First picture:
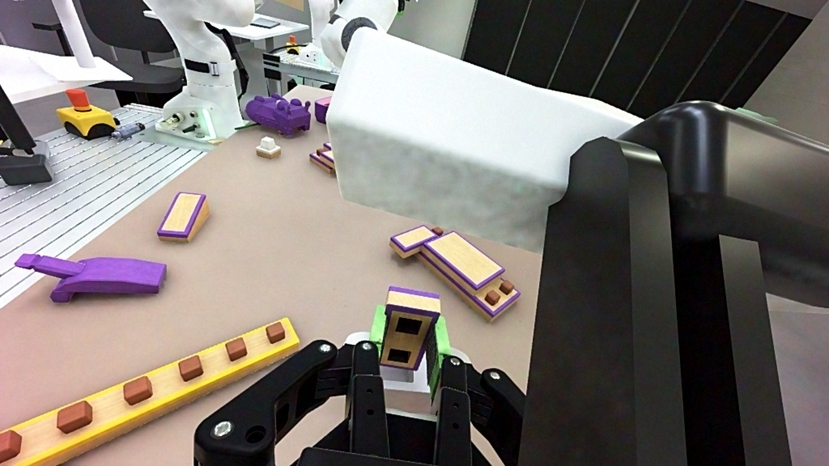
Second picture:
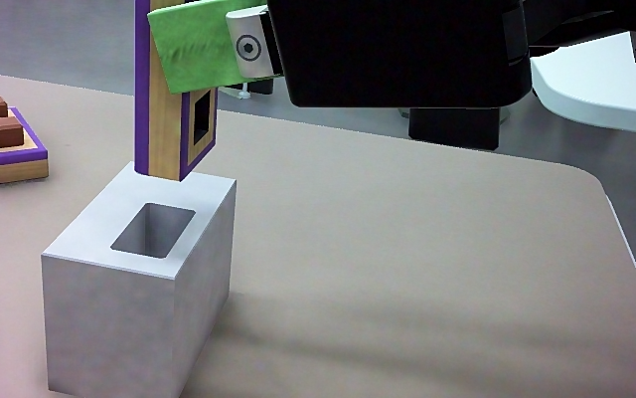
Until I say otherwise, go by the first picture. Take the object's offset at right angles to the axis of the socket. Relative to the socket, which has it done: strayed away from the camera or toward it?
toward
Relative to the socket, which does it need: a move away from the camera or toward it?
away
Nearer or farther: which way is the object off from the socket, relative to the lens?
Nearer
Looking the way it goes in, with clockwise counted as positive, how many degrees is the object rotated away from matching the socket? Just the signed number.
+3
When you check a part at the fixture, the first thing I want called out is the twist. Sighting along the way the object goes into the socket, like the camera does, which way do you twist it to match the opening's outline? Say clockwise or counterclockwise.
counterclockwise
